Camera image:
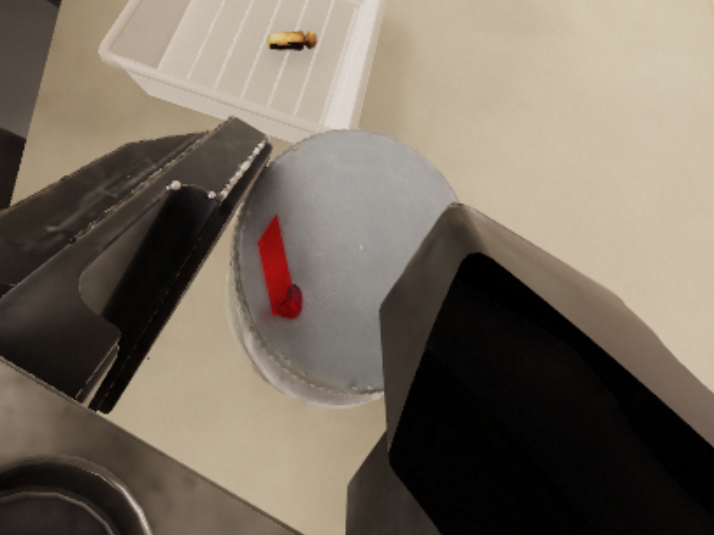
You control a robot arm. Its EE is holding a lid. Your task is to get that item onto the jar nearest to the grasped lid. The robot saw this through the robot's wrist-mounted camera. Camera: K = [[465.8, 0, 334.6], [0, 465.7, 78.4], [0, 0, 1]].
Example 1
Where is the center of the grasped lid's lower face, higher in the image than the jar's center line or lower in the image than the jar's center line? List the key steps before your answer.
Leading end at (350, 250), jar at (345, 289)
Gap along the axis ≈ 4.5 mm
Pushed straight on, it lands at (345, 251)
Its miss has a component of 38.6 px up in the image
Scale that way ≈ 4.88 px/mm
Offset = 38.6 / 4.88 = 7.9 mm
Answer: Higher
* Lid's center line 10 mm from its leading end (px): (363, 247)
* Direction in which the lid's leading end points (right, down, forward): [-0.24, 0.38, 0.89]
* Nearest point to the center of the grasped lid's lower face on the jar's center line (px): (349, 290)
